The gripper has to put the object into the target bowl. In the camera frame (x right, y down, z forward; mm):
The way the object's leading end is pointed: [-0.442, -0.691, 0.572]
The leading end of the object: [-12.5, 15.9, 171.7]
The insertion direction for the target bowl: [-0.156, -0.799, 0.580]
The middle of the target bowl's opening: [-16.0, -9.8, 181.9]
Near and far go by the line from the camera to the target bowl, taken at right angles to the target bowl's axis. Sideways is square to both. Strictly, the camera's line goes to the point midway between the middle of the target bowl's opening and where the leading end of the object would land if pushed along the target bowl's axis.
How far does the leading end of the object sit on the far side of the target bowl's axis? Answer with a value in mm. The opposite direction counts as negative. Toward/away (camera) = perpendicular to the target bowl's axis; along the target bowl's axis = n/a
6.9
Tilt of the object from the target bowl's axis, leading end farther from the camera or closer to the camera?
farther
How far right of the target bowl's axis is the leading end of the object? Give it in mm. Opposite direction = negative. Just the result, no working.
-0.8
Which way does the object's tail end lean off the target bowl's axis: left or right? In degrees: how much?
right, 17.3 degrees
